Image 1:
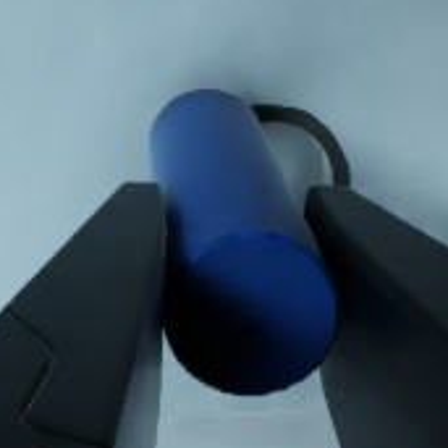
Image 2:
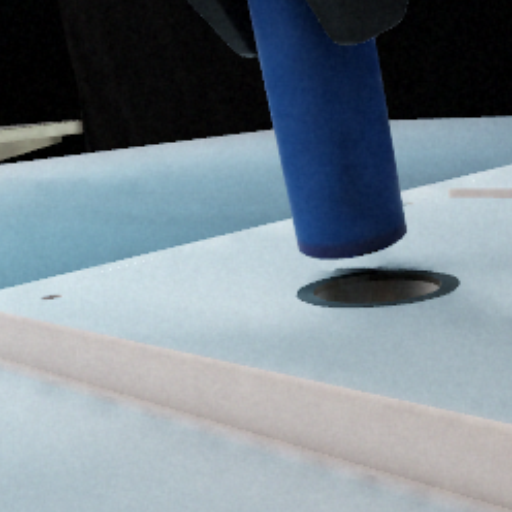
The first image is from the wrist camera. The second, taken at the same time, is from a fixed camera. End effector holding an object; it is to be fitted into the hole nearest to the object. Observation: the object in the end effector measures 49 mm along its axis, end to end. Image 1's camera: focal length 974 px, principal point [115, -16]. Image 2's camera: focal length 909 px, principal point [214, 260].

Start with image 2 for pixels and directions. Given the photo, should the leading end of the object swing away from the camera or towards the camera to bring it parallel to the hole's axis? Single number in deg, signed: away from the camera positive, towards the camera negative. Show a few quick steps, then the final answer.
If it were straight, the object would be seen about 80° from end-on
It's seen about 73° from end-on
Its tail end leans 80 - 73 = 7° towards the camera, so its leading end points away from the camera
Answer: -7
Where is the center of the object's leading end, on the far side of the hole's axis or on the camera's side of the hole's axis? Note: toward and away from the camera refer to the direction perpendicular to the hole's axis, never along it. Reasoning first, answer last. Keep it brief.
Image 2: leading end at [352, 241], hole at [376, 287]
Image 1: leading end at [206, 143], hole at [273, 181]
Let g be the gap along the axis, d the offset away from image 2's camera, and s the offset to the right in image 2
s ≈ -2.8 mm
In image 2 it looks 7.0 mm out along the axis: 0.97 g + 0.22 d = 7.0
In image 1 it looks -9.2 mm out along the axis: 0.23 g - 0.95 d - 0.19 s = -9.2
Solving: g = 4.6 mm, d = 11.4 mm
Answer: far side
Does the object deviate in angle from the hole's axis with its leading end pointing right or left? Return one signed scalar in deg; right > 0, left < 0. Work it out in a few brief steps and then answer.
Leading end at [352, 241]
30 mm back along its center line: [314, 36]
If it were straight, that would be at [334, 32]
The difference has a component of 19.7 px left
At about 7.26 px/mm, that's 19.7 / 7.26 = 2.7 mm
Its tail end leans asin(2.7 / 30) = 5° that way, so its leading end points right
Answer: 5
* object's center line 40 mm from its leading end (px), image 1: [241, 270]
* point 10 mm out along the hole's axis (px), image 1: [283, 196]
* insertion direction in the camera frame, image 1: [0.03, 0.00, 1.00]
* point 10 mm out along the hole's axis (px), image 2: [370, 214]
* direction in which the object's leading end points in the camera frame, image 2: [0.22, 0.93, 0.29]
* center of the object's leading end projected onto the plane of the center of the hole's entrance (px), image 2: [355, 271]
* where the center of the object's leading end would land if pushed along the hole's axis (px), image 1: [204, 138]
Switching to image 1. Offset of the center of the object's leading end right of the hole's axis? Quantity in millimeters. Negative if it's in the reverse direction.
-10.0
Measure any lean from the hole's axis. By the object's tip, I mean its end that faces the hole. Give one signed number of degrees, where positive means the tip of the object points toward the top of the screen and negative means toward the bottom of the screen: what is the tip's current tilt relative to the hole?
9
